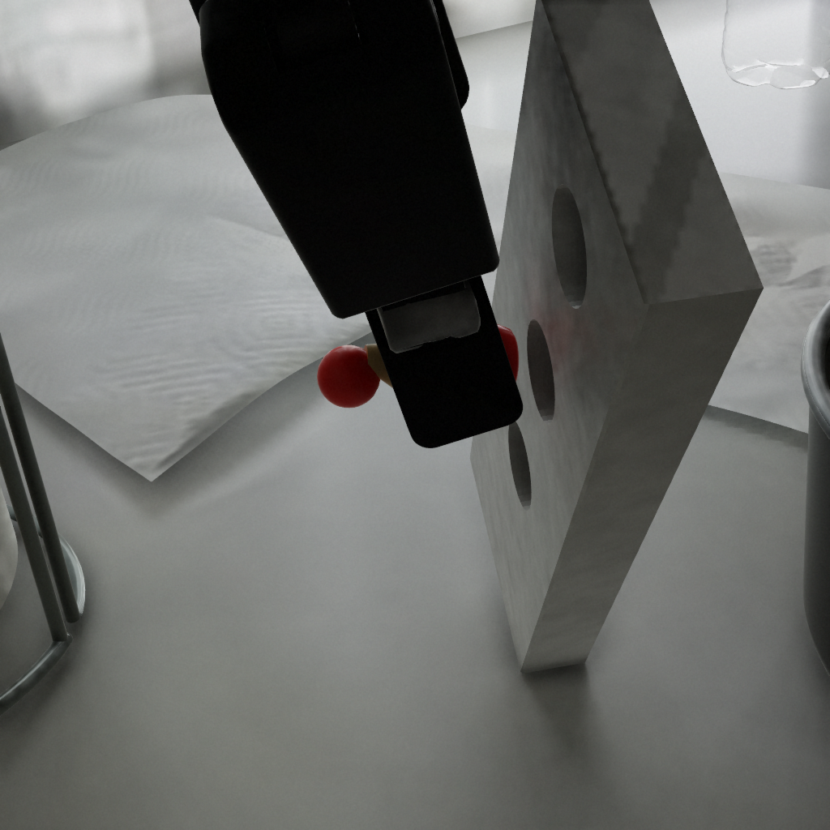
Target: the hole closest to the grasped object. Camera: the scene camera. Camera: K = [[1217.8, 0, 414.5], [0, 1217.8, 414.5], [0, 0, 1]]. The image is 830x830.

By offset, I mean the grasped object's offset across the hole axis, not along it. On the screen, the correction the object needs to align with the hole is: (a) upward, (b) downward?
(b) downward
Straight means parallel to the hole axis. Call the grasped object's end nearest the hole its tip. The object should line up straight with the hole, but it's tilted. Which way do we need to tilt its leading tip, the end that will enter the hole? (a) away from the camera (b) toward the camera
b
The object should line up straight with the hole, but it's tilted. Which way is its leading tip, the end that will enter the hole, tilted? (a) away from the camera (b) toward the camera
a
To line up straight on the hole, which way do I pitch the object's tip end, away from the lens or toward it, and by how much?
Toward the lens, 4°
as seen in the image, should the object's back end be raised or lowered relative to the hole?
it should be lowered.
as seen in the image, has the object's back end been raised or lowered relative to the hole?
it's been raised.
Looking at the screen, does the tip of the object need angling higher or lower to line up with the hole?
Higher
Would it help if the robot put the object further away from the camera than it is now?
Yes
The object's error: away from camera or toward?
Toward the camera.
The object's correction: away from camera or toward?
Away from the camera.
